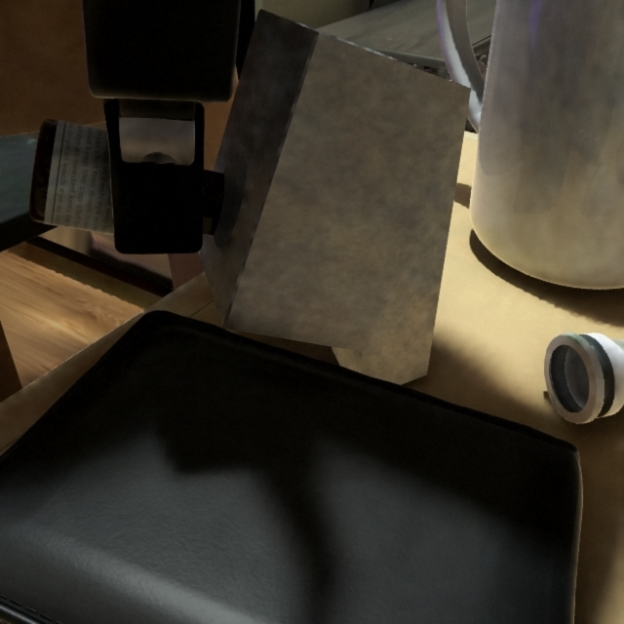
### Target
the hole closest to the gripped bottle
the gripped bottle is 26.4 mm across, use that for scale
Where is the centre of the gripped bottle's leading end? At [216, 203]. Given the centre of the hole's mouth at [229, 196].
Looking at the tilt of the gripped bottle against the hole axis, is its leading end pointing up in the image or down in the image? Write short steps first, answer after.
Leading end at [216, 203]
30 mm back along its center line: [104, 182]
If it were straight, that would be at [106, 176]
The difference has a component of 5.8 px down in the image
At about 3.86 px/mm, that's 5.8 / 3.86 = 1.5 mm
Its rear end leans asin(1.5 / 30) = 3° that way, so its leading end points up in the image
Answer: Up

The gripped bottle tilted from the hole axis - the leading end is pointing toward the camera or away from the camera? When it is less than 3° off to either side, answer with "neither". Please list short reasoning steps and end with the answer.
If it were straight, the gripped bottle would be seen about 77° from end-on
It's seen about 78° from end-on
Its rear end leans 78 - 77 = 1° away from the camera, so its leading end points toward the camera
Answer: neither

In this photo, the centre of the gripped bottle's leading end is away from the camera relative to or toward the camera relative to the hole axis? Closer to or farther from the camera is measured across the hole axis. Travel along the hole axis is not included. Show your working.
Leading end at [216, 203], hole at [229, 196]
Gap along the axis ≈ 2.5 mm
Pushed straight in, it lands at [225, 205]
Its miss has a component of 1.6 px away from the camera
Scale that way ≈ 0.87 px/mm
Offset = 1.6 / 0.87 = 1.8 mm
Answer: Away
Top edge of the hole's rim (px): [240, 144]
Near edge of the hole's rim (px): [242, 199]
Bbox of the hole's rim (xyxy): [213, 144, 247, 247]
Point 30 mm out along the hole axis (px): [118, 168]
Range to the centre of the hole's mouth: 19.1 cm
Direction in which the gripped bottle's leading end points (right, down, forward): [0.93, 0.13, 0.35]
